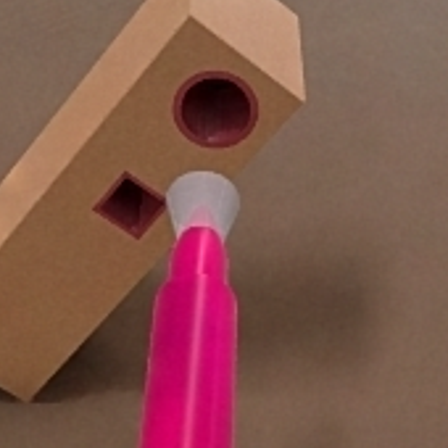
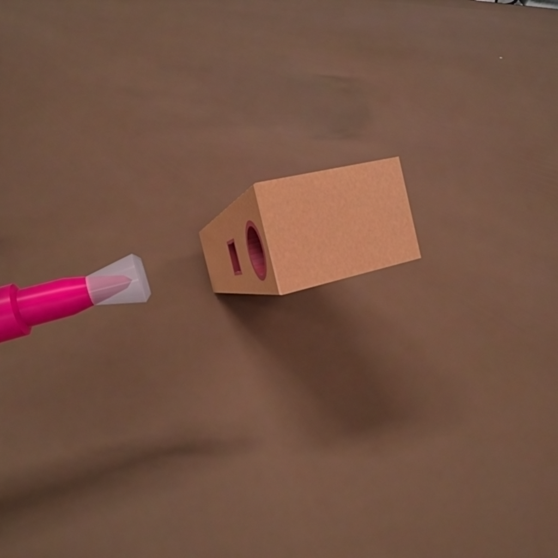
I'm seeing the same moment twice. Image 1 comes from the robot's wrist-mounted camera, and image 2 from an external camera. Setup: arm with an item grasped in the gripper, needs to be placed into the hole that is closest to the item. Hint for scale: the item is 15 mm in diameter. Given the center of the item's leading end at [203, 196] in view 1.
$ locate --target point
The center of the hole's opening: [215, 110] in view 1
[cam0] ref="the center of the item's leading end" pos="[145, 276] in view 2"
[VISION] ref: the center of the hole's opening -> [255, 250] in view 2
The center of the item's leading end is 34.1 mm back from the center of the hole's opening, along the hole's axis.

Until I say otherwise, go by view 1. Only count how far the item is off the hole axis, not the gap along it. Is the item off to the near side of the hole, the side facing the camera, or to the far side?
far

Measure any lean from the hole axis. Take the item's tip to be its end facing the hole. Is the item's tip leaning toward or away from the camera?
It's leaning toward the camera.

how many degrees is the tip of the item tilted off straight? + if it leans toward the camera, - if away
+4°

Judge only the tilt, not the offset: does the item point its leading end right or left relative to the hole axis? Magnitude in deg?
0°

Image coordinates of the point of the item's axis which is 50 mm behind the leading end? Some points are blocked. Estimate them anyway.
[192, 361]

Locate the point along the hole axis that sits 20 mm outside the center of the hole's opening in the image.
[213, 153]

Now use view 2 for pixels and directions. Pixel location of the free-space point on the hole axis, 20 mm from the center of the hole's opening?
[193, 265]

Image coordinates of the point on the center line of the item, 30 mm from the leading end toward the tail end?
[39, 304]

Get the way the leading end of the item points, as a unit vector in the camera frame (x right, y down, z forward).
[0.93, -0.27, 0.24]

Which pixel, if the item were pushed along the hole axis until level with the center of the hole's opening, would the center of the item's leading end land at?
[253, 251]

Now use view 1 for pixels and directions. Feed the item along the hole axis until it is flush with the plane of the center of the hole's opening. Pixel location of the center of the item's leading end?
[207, 119]
